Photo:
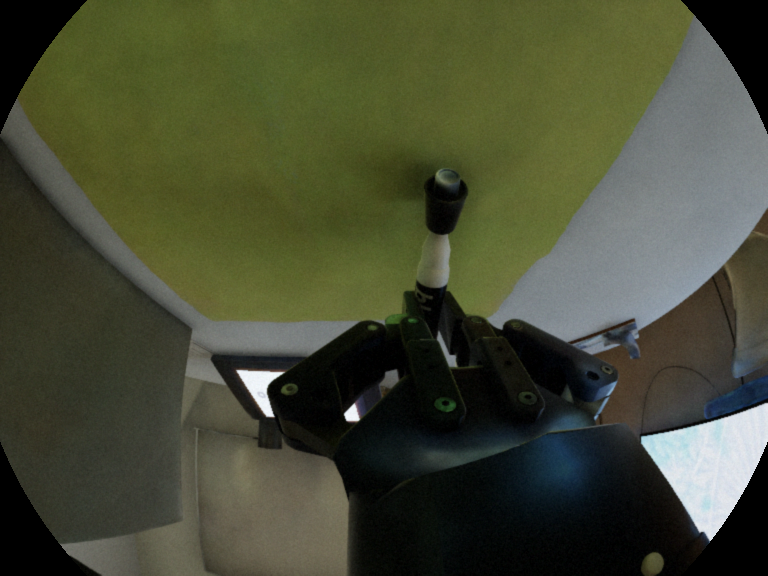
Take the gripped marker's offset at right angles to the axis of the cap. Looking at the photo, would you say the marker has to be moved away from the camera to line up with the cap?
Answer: Yes
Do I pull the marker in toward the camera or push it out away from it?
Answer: Push it out away from the camera, 2.3 mm.
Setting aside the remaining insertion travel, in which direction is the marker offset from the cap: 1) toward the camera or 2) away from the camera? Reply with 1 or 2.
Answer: 1
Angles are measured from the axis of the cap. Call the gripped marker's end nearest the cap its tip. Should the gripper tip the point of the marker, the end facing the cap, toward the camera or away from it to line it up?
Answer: Toward the camera
